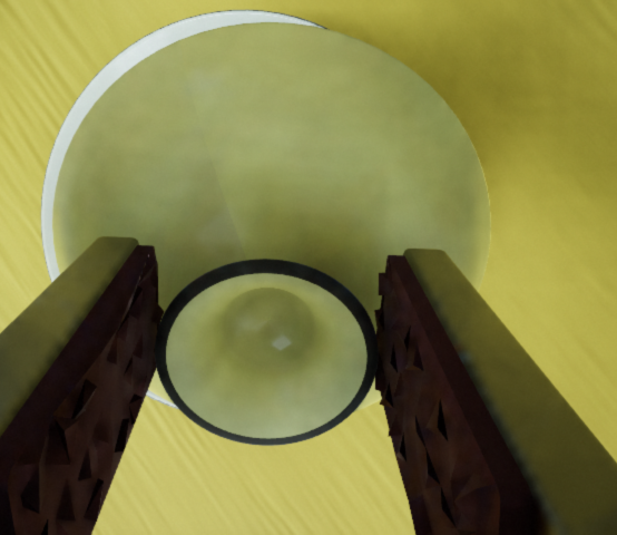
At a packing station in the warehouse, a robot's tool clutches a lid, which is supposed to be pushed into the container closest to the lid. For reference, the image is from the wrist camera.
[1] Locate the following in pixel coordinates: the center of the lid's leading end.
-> [271, 255]

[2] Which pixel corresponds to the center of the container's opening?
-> [230, 214]

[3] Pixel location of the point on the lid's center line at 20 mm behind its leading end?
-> [268, 316]

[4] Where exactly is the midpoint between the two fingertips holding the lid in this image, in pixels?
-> [268, 306]

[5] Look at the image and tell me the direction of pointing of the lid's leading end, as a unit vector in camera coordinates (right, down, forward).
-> [0.01, -0.45, 0.90]

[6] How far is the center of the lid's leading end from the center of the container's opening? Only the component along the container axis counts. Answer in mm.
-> Hard to tell when looking along the axis: roughly 13 to 26 mm. A look from the side would settle it.

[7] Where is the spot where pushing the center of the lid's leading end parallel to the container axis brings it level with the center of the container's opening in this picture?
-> [286, 258]

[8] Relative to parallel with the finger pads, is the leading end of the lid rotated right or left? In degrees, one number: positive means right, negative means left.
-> -0.5

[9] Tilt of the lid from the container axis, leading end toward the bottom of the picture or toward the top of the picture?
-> up

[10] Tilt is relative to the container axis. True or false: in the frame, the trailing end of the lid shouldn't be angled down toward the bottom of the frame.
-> True

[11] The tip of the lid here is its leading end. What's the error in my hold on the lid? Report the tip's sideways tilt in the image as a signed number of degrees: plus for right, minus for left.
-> -6.4°

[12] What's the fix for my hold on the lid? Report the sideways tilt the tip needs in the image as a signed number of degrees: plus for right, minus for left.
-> 6.4°

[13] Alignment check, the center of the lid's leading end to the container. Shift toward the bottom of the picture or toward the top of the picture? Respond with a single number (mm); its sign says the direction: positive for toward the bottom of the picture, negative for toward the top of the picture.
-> -10

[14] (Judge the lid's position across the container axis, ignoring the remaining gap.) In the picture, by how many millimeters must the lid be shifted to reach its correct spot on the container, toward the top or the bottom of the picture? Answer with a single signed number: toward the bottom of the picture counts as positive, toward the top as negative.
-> -10 mm

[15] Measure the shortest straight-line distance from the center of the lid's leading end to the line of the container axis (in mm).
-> 16
